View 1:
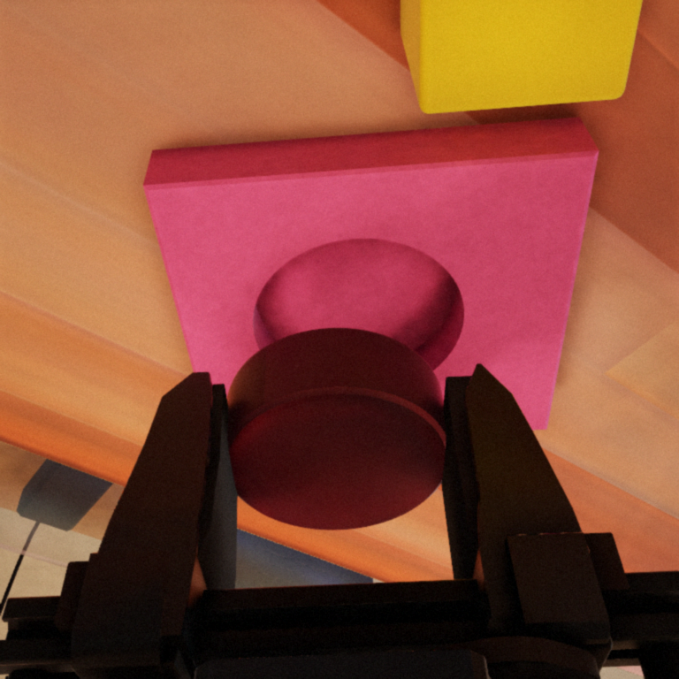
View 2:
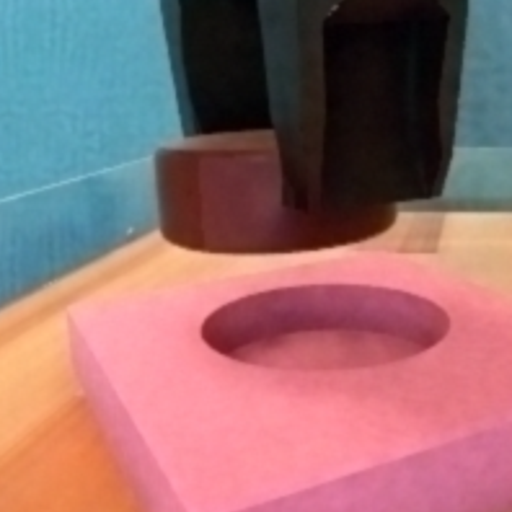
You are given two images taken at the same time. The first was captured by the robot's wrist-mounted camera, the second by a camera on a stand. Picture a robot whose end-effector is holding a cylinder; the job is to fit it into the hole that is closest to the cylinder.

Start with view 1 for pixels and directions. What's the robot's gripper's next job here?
Shift the cylinder 6.0 mm right and 5.3 mm closer to the camera. Then slide it straight in.
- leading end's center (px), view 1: [334, 401]
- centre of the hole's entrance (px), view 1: [358, 325]
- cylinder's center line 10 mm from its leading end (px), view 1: [336, 441]
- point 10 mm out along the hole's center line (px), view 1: [361, 358]
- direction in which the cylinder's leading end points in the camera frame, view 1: [-0.03, -0.68, 0.73]
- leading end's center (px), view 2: [279, 228]
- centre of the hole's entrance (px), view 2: [324, 320]
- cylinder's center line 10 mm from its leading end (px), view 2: [275, 173]
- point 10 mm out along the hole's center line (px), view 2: [322, 265]
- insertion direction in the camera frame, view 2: [0.05, 0.99, 0.15]
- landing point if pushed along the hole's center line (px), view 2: [283, 316]
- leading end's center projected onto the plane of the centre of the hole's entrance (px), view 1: [331, 345]
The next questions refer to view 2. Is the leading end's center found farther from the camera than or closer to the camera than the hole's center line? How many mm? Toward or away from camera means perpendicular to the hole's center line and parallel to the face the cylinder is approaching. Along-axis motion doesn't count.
3.1 mm farther
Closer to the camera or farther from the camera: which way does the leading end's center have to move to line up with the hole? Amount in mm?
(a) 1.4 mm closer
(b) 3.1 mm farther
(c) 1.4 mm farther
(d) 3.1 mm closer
d
